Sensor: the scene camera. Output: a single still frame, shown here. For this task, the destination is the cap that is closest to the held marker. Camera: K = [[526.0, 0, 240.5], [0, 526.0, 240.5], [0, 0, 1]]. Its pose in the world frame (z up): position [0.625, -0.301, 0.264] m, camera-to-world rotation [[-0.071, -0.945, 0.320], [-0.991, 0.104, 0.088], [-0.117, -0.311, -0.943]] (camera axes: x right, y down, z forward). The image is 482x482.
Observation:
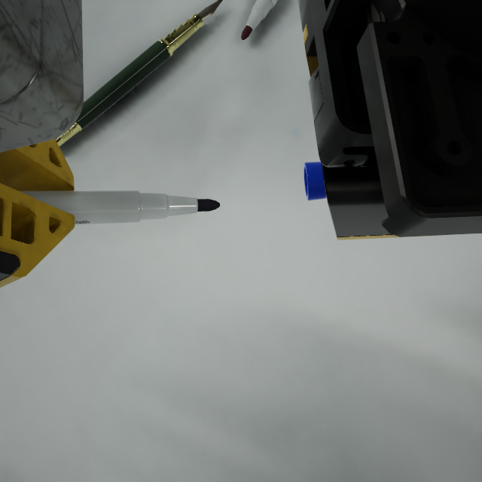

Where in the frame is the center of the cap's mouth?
(305, 181)
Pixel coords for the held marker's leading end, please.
(219, 204)
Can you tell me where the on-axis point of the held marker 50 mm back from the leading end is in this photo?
(78, 207)
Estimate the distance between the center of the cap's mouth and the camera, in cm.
19.4 cm
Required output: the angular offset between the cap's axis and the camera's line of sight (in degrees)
85 degrees
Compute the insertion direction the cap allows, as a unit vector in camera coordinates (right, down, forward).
[0.99, -0.09, -0.05]
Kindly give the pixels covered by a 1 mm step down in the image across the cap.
2.8
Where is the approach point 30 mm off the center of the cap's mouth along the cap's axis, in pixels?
(223, 189)
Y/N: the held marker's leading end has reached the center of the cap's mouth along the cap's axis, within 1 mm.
no
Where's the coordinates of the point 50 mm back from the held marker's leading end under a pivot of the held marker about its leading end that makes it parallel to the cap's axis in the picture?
(86, 217)
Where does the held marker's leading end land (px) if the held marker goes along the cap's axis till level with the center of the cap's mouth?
(306, 196)
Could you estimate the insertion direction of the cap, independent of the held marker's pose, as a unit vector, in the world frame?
[0.00, -1.00, -0.04]
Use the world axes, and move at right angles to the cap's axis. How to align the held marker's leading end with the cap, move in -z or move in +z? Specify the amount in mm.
+z, 2.6 mm
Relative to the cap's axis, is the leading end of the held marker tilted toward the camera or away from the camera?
away
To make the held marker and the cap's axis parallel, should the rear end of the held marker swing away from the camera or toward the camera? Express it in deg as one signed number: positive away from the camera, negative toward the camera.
15
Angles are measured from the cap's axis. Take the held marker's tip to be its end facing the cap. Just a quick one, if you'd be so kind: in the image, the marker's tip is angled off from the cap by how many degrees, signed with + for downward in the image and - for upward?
+4°
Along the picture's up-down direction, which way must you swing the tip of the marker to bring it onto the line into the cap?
Upward
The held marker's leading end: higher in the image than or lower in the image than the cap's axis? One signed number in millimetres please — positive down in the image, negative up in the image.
5.4
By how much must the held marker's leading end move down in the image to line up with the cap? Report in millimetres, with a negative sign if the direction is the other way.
-5.4
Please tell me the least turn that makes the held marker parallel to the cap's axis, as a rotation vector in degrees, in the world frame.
[-16, 0, -2]
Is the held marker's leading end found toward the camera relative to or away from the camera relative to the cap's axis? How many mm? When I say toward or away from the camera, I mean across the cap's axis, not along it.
Hard to tell from this view: probably between 14.0 mm toward and 4.0 mm away. I'd look again from closer, or from another side.
